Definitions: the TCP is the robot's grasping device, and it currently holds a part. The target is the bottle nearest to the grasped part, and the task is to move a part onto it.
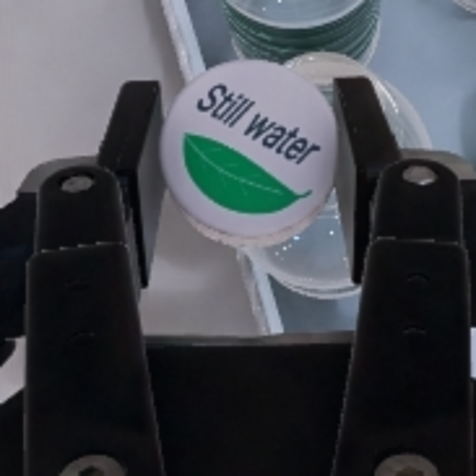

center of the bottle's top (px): (321, 111)
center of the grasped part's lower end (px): (250, 161)
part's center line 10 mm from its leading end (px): (250, 151)
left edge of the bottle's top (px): (257, 113)
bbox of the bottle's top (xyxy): [257, 50, 385, 174]
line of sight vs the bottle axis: 15 degrees
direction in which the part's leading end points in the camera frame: [0.07, 0.21, 0.98]
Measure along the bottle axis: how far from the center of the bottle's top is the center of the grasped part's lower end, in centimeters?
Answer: Unclear from nearly end-on: roughly 0 to 1.2 cm. A look from the side would settle it.
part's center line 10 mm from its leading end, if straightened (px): (245, 150)
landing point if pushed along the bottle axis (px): (253, 167)
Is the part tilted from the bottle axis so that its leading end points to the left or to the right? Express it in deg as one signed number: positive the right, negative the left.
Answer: -5
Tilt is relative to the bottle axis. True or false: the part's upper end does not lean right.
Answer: false
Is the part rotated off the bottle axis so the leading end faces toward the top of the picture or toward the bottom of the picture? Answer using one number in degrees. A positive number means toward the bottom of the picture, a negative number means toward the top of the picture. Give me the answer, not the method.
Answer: -1
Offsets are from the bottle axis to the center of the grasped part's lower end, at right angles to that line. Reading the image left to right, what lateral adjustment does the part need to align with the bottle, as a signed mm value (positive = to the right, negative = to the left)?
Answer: +14 mm
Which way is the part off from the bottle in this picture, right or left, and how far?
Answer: Left, 14 mm
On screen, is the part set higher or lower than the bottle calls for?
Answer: lower
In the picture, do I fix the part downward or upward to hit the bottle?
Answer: Fix it upward in the picture.
